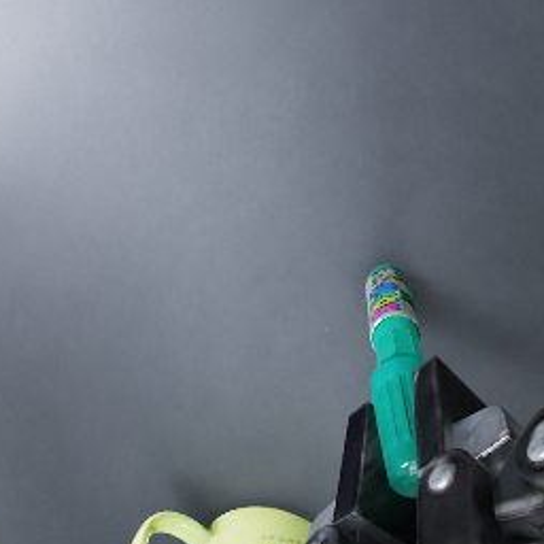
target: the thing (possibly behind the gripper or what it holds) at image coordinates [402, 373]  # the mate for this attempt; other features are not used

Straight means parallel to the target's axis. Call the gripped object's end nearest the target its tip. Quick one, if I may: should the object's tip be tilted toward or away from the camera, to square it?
Away

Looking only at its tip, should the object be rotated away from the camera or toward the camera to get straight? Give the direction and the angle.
Away from the camera, 22°
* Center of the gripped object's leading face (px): [402, 380]
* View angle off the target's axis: 22°
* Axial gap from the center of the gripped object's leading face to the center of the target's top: 3.7 mm
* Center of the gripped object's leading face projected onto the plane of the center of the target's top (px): [401, 375]
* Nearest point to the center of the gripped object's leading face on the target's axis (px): [403, 379]
